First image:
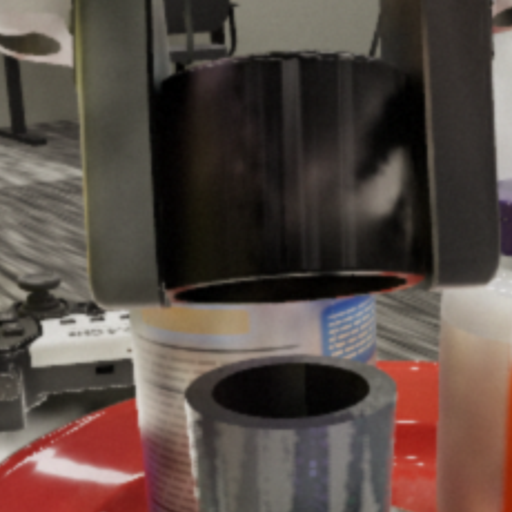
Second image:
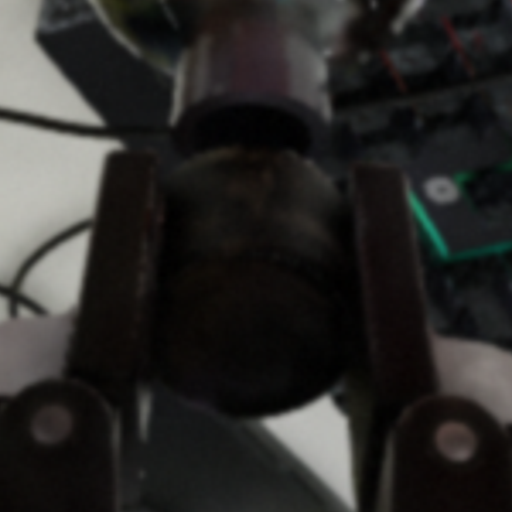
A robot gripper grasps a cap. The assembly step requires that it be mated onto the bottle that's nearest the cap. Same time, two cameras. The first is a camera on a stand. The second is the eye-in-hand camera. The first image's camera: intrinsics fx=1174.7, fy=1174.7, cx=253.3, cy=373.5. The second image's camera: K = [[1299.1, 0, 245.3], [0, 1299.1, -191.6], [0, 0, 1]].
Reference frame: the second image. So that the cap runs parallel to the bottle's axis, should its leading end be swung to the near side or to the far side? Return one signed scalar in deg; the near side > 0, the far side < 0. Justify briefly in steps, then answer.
If it were straight, the cap would be seen about 60° from end-on
It's seen about 38° from end-on
Its rear end leans 60 - 38 = 22° to the near side, so its leading end points to the far side
So: 22

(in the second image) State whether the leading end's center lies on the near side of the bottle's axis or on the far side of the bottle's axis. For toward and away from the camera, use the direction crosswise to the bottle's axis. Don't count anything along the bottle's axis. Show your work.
The second image: leading end at (248, 228), bottle at (250, 138)
The first image: leading end at (290, 290), bottle at (290, 388)
Let g be the gap along the axis, d the offset away from the second image's camera, and s the offset to the right in the second image
s ≈ 0.0 mm
In the second image it looks 11.5 mm out along the axis: 0.83 g + 0.56 d = 11.5
In the first image it looks 9.7 mm out along the axis: 0.94 g - 0.35 d + 0.04 s = 9.7
Solving: g = 11.6 mm, d = 3.4 mm
So: Far side
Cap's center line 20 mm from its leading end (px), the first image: (277, 90)
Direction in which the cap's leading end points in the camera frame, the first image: [0.06, 1.00, -0.03]
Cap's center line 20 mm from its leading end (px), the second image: (247, 338)
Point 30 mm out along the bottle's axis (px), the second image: (245, 351)
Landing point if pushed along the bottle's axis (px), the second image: (250, 153)
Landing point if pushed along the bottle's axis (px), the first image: (294, 400)
